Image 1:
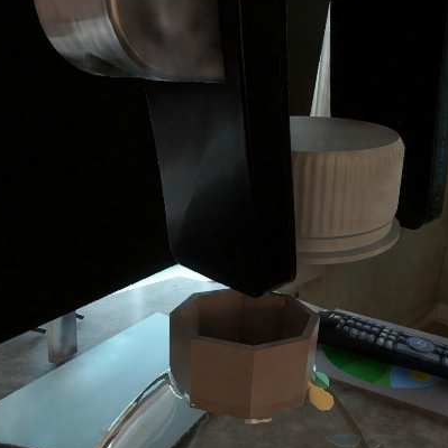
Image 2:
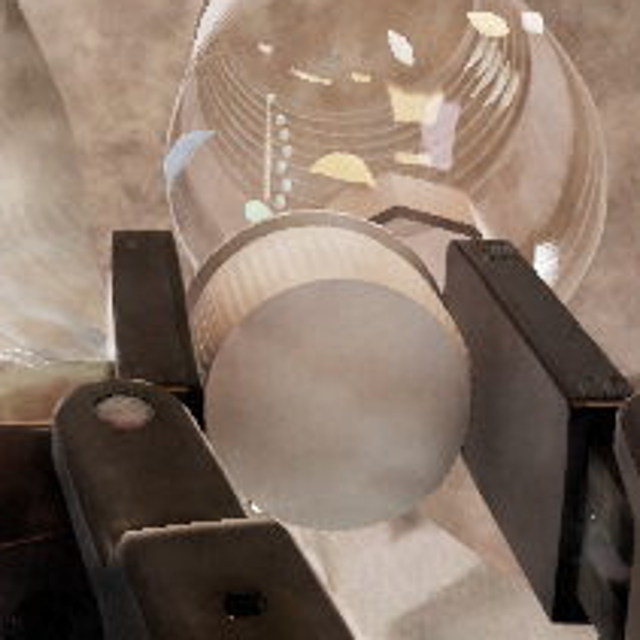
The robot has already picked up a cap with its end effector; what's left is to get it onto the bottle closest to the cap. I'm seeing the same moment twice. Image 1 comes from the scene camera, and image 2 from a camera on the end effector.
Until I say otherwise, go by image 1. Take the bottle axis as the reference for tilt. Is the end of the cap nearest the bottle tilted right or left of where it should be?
right
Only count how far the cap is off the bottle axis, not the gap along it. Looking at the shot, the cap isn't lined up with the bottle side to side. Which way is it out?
Right
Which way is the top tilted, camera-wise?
Toward the camera.
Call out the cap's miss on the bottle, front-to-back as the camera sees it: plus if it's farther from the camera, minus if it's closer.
+8.1 mm
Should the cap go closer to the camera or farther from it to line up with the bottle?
Closer
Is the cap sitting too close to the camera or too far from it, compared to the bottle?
Too far
